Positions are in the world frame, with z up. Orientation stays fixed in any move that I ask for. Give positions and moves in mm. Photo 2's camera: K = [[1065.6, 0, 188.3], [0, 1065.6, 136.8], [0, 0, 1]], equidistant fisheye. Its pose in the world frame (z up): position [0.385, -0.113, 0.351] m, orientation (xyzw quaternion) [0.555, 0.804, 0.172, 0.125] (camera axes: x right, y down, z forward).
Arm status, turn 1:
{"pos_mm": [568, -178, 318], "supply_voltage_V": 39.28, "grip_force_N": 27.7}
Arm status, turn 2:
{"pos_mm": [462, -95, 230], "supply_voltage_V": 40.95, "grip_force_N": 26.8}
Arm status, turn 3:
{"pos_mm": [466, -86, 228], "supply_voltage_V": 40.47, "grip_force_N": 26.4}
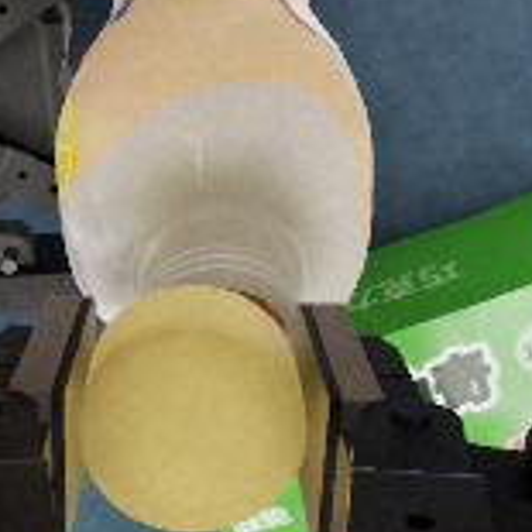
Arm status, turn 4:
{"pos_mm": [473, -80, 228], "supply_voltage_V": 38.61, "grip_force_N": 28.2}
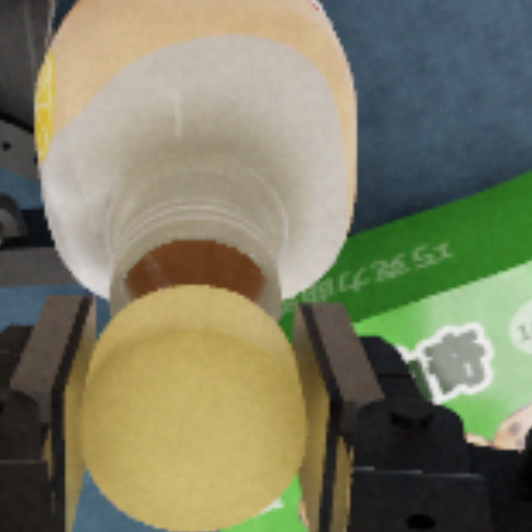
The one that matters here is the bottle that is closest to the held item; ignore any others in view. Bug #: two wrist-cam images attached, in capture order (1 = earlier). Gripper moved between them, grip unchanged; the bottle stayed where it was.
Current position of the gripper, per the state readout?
[473, -80, 228]
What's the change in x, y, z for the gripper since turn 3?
[7, 6, 0]
